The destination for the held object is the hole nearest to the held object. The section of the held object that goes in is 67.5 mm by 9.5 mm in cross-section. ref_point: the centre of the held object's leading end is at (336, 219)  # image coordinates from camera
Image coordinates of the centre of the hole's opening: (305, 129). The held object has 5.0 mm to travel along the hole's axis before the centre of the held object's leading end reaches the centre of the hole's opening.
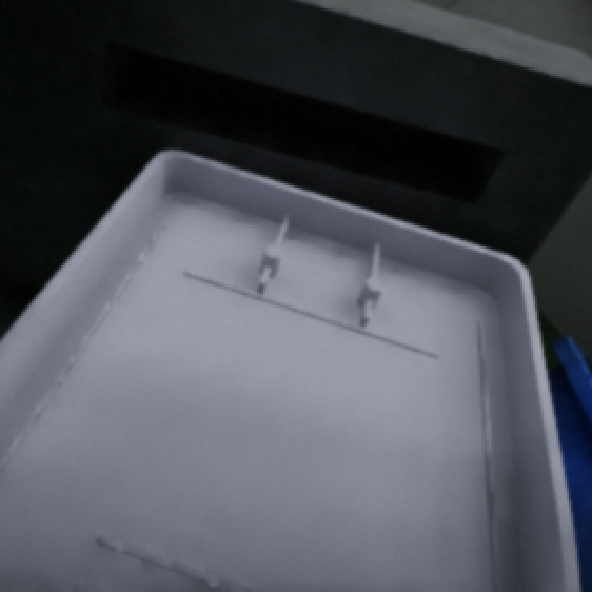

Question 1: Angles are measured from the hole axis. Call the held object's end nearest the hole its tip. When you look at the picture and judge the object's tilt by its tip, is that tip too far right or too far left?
The tip is too far right.
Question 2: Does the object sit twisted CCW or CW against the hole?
It sits twisted 2° CCW.
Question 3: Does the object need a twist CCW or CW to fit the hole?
It needs a 2° twist CW.
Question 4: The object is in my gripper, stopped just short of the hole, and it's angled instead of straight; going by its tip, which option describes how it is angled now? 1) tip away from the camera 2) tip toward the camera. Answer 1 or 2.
2
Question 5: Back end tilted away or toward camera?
away
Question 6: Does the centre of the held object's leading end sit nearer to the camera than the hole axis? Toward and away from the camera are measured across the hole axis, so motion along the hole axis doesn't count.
no
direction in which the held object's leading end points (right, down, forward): [0.22, -0.60, 0.77]
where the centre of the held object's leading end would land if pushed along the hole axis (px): (336, 203)
